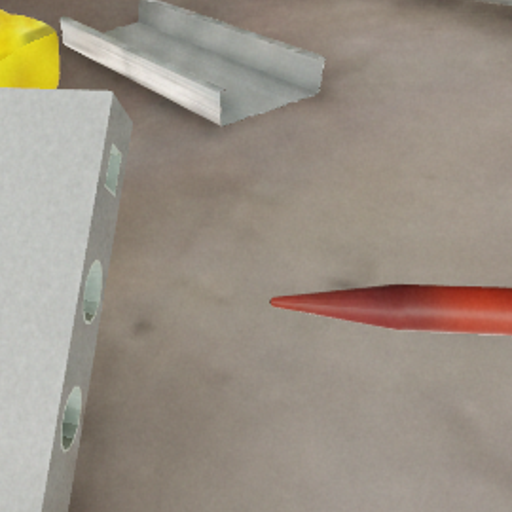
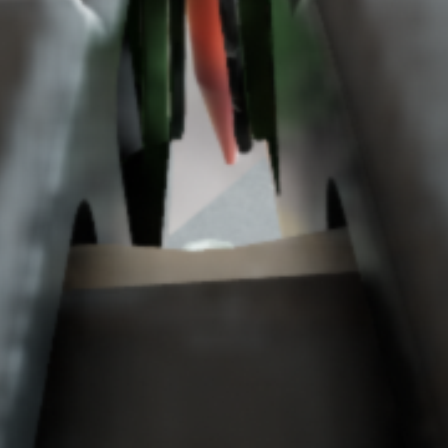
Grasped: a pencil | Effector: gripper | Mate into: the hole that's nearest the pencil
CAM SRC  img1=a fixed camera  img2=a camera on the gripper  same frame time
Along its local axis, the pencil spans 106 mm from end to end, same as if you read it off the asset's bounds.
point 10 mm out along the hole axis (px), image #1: (148, 301)
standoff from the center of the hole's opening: 29.1 mm
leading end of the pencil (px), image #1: (269, 301)
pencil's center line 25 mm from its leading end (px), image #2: (218, 24)
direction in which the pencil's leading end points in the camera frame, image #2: [0.08, 0.75, 0.66]
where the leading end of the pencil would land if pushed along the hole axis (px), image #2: (212, 297)
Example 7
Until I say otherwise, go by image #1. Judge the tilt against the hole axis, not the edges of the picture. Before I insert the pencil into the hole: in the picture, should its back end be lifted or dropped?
Dropped
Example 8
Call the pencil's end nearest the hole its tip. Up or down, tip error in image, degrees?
Down 8°
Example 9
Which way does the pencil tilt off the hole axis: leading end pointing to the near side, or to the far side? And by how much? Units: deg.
near side, 5°
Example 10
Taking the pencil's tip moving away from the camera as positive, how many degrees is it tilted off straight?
-5°
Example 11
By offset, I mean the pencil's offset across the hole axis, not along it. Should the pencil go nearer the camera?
No
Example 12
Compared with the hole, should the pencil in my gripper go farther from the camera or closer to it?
It should go farther from the camera.
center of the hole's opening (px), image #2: (211, 272)
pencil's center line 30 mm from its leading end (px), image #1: (501, 311)
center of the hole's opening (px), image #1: (92, 292)
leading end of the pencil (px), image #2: (231, 162)
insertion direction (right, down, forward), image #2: [-0.07, 0.78, 0.62]
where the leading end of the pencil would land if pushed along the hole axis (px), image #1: (91, 273)
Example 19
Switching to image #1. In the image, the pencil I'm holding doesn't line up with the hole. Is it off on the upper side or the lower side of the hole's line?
upper
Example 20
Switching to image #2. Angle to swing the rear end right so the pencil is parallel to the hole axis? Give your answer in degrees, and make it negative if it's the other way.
8
